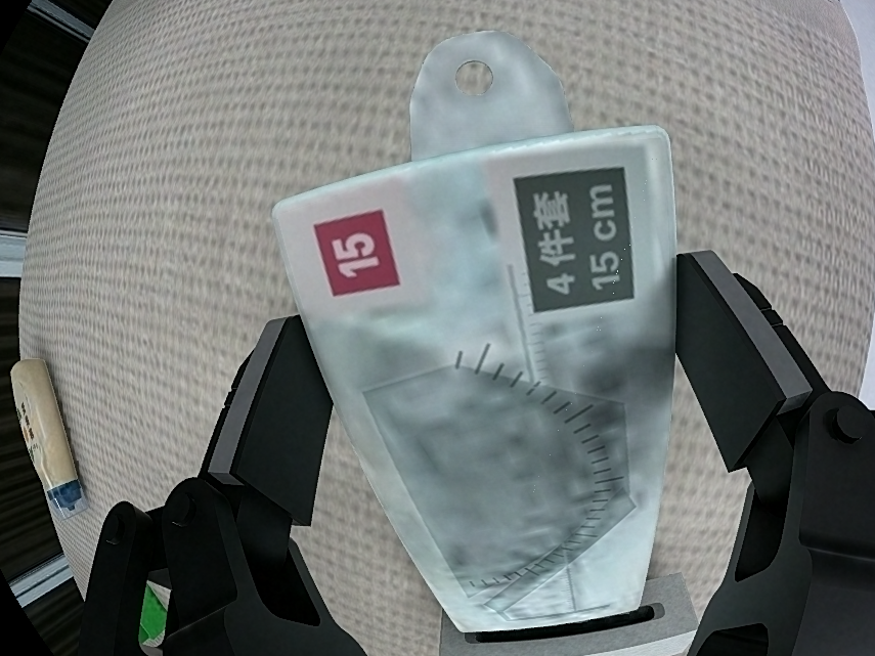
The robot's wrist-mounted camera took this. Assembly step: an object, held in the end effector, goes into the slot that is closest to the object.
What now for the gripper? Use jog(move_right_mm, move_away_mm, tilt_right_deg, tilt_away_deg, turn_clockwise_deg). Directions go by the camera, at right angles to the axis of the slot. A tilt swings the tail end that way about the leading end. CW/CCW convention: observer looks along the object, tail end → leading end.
jog(6.5, -3.3, 0, -2, 1)

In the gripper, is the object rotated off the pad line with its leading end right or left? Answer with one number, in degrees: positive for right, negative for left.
-1

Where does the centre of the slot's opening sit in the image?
(565, 628)

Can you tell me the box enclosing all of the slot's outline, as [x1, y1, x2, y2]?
[475, 604, 655, 642]

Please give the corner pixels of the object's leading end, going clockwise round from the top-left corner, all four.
(460, 621), (635, 598), (639, 610), (459, 633)

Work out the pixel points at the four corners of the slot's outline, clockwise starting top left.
(475, 627), (652, 604), (655, 618), (475, 642)

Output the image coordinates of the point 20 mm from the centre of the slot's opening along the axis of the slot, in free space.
(563, 613)

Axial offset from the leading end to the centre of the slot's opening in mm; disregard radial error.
5 mm

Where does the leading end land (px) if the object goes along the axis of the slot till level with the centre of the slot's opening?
(549, 624)
